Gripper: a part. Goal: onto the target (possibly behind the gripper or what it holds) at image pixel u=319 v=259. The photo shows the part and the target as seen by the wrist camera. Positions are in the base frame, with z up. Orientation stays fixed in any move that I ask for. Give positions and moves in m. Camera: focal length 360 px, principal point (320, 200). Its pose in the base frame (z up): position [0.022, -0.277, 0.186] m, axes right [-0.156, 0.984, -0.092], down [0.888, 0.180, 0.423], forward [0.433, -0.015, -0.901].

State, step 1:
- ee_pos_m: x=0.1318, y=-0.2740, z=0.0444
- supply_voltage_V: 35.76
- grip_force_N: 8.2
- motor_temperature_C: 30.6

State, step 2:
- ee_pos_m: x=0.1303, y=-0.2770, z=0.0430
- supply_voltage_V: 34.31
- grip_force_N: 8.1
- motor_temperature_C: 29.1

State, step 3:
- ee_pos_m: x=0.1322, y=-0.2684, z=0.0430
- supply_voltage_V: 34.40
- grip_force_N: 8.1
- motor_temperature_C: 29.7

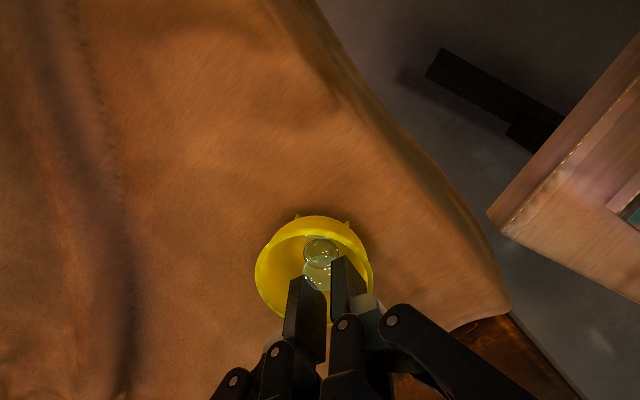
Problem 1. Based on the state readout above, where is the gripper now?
x=0.1322, y=-0.2684, z=0.0430
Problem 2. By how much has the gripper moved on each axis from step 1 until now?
x=0.0004, y=0.0056, z=-0.0014
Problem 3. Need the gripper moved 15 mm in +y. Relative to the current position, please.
x=0.0000, y=0.0150, z=0.0000
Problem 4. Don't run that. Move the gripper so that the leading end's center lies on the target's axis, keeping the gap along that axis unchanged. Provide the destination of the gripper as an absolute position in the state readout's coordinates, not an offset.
x=0.1417, y=-0.2707, z=0.0430
